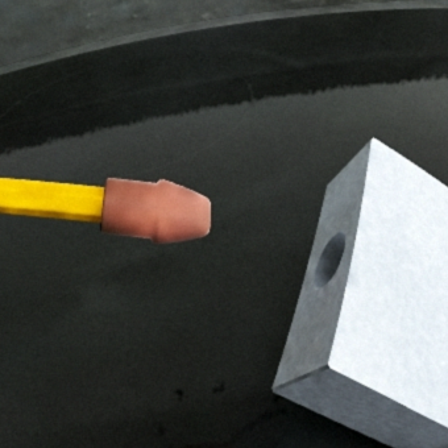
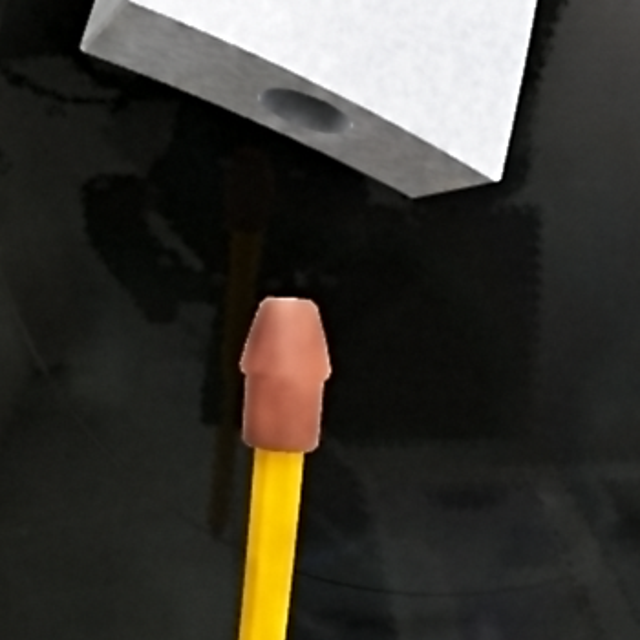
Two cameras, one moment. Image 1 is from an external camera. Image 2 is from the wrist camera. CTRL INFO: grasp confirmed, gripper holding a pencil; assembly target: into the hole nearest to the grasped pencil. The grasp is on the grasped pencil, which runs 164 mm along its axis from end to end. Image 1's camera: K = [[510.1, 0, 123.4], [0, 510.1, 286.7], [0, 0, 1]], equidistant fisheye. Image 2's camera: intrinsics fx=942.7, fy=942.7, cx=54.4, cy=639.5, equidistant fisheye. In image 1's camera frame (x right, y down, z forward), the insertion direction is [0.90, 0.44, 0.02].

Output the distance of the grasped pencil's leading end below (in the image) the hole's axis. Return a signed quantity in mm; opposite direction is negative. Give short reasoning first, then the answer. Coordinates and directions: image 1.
Leading end at (209, 217), hole at (329, 260)
Gap along the axis ≈ 29.4 mm
Pushed straight in, it lands at (325, 279)
Its miss has a component of 18.7 px down in the image
Scale that way ≈ 4.44 px/mm
Offset = 18.7 / 4.44 = 4.2 mm
So: 4.2

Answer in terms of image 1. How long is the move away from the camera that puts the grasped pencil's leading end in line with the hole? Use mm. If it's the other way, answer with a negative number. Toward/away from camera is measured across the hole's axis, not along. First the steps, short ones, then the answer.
Image 1: leading end at (209, 217), hole at (329, 260)
Image 2: leading end at (289, 299), hole at (305, 111)
Let g be the gap along the axis, d the offset away from image 1's camera, and s the offset downward in image 1
s ≈ 4.2 mm
In image 1 it looks 26.3 mm out along the axis: 0.94 g + 0.35 d - 0.01 s = 26.3
In image 2 it looks 5.2 mm across the axis (right is positive): -0.87 d + 0.49 s = 5.2
Solving: g = 29.4 mm, d = -3.6 mm
So: 3.6

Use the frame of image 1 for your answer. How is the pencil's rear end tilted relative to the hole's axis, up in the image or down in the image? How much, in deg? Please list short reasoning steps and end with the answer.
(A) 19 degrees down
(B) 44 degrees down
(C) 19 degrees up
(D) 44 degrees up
Leading end at (209, 217)
30 mm back along its center line: (67, 201)
If it were straight, that would be at (81, 155)
The difference has a component of 46.9 px down in the image
At about 4.72 px/mm, that's 46.9 / 4.72 = 9.9 mm
Its rear end leans asin(9.9 / 30) = 19° that way, so its leading end points up in the image
So: A

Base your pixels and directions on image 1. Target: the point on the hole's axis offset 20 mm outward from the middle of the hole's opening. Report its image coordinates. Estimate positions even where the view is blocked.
(254, 219)

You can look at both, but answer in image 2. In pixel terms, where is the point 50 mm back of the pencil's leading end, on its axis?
(264, 610)

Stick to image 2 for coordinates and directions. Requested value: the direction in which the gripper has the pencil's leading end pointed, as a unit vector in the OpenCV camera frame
[0.01, -0.91, -0.42]

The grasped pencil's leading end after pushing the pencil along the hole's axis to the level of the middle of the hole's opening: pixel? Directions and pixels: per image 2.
(337, 125)

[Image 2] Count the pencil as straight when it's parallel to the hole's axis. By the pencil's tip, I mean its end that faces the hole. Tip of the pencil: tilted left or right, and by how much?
Left by 13°

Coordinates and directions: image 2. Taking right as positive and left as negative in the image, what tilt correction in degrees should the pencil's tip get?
13°

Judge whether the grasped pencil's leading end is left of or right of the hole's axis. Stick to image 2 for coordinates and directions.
right

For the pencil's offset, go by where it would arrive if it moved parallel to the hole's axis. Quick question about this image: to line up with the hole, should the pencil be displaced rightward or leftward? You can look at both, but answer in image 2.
It should be displaced leftward.
